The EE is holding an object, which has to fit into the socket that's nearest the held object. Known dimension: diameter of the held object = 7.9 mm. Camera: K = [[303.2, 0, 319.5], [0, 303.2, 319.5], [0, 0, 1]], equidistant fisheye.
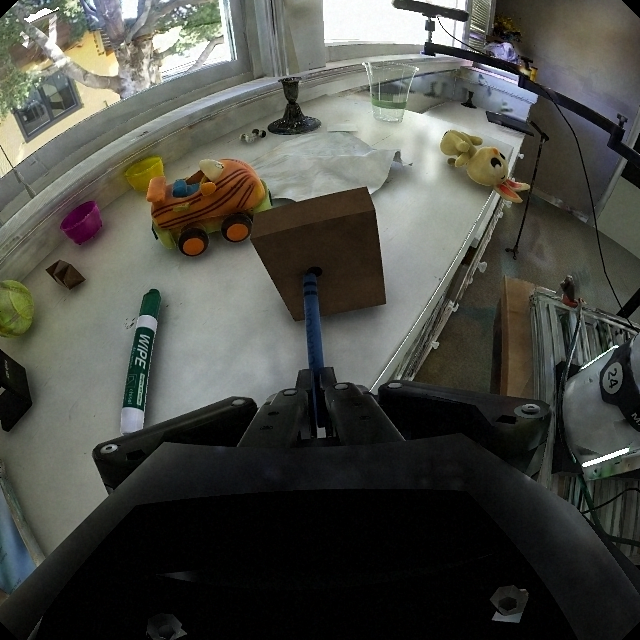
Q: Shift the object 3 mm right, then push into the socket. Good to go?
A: No. Swing the object's rear end 12.3 degrees toward the camera, pivoting on its leading end. Then make that move, and push it straight in.
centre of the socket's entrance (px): (314, 272)
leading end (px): (309, 275)
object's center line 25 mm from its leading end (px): (312, 314)
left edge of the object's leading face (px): (302, 276)
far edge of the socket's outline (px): (315, 277)
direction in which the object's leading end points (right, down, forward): [-0.08, -0.92, 0.38]
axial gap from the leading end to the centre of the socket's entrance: 2 mm
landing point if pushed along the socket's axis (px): (308, 272)
